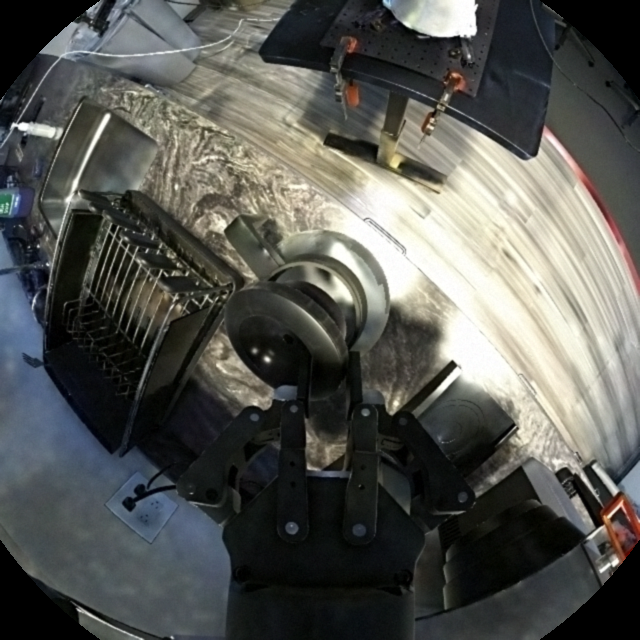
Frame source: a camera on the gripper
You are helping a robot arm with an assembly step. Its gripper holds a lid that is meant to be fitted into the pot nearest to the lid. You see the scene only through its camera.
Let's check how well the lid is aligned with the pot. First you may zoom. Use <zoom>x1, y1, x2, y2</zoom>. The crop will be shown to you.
<zoom>250, 220, 460, 430</zoom>
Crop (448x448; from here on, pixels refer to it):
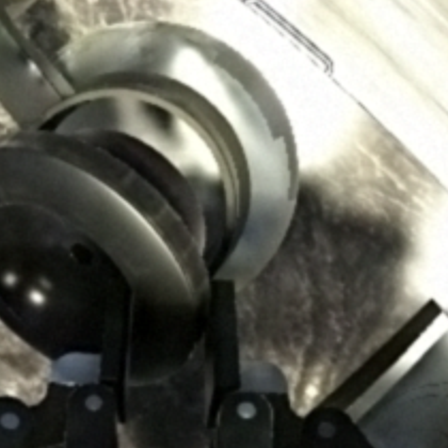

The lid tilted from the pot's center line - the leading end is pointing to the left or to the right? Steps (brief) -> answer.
Leading end at [120, 210]
30 mm back along its center line: [74, 262]
If it were straight, that would be at [99, 235]
The difference has a component of 29.9 px to the left
At about 3.16 px/mm, that's 29.9 / 3.16 = 9.5 mm
Its tail end leans asin(9.5 / 30) = 18° that way, so its leading end points to the right
=> Right

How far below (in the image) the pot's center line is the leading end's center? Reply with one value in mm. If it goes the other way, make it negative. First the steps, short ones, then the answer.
Leading end at [120, 210], pot at [114, 208]
Gap along the axis ≈ 34.6 mm
Pushed straight in, it lands at [138, 189]
Its miss has a component of 20.0 px toward the top of the picture
Scale that way ≈ 2.38 px/mm
Offset = 20.0 / 2.38 = 8.4 mm
=> -8.4

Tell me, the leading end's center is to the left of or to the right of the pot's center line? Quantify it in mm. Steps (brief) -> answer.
Leading end at [120, 210], pot at [114, 208]
Gap along the axis ≈ 34.6 mm
Pushed straight in, it lands at [138, 189]
Its miss has a component of 23.8 px to the right
Scale that way ≈ 2.4 px/mm
Offset = 23.8 / 2.4 = 9.9 mm
=> Right, 9.9 mm

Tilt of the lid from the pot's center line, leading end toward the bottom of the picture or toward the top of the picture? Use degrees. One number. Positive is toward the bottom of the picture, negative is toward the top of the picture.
-21

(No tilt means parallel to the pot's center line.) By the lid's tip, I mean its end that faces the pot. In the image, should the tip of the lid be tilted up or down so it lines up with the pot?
down

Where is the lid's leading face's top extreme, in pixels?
[101, 126]

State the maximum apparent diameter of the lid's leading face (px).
185 px

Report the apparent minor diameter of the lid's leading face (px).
128 px

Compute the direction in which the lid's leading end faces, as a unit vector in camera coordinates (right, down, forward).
[0.45, -0.55, 0.71]
